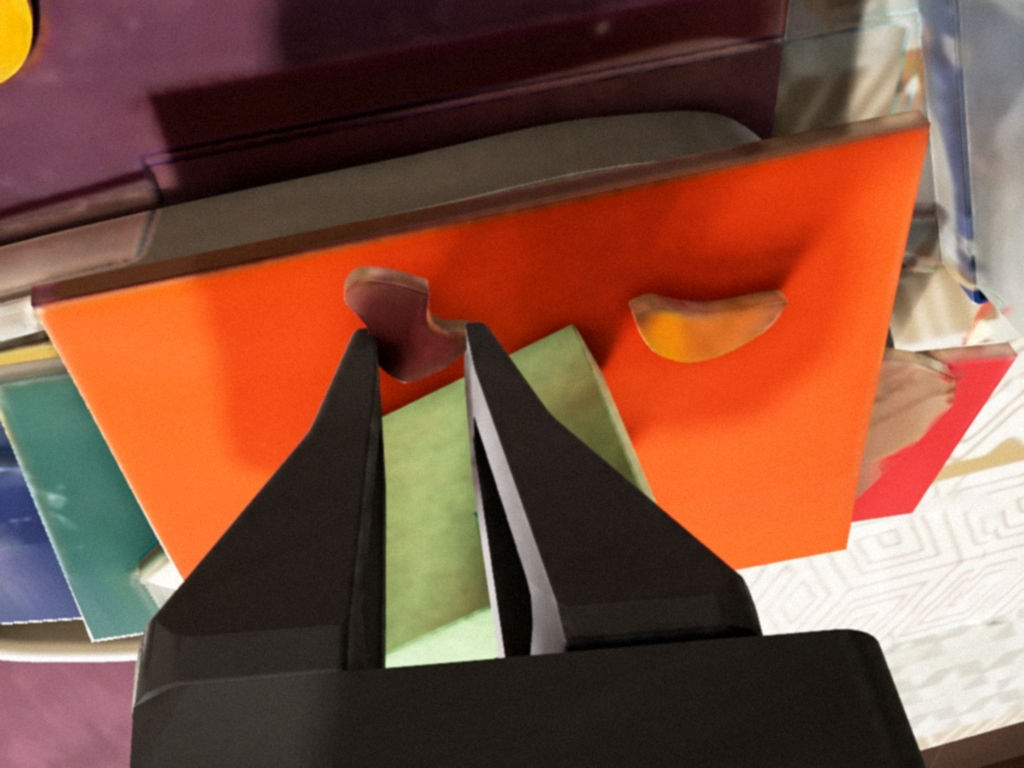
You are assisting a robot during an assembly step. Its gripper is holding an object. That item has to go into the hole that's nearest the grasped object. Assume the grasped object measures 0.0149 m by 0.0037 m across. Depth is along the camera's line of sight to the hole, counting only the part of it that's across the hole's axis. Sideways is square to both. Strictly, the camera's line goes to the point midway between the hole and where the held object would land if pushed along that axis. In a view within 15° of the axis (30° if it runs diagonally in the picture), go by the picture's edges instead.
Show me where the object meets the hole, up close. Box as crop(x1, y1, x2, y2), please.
crop(270, 230, 710, 670)
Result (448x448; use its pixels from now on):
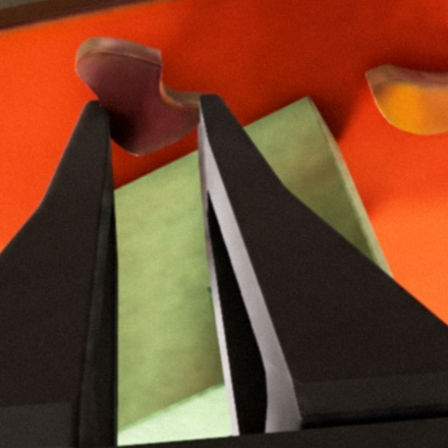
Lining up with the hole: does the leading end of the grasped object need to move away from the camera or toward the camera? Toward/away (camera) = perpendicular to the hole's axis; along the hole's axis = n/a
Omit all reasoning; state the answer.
Toward
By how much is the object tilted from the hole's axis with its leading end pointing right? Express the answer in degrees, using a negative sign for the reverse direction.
2.5
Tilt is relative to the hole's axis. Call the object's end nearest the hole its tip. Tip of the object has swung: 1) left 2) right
2
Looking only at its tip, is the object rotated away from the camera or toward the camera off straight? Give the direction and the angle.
Toward the camera, 9.9°
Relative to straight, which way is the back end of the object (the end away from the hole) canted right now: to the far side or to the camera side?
Far side
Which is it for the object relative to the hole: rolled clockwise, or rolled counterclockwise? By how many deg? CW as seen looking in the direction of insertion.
Clockwise, 4.2°
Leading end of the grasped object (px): [173, 136]
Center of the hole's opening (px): [260, 282]
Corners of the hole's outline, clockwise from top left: [205, 288], [304, 242], [317, 276], [215, 324]
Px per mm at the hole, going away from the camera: 4.9
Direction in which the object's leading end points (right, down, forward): [0.49, 0.60, 0.63]
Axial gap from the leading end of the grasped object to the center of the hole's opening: 29 mm
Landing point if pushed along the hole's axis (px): [245, 229]
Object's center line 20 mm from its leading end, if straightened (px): [112, 57]
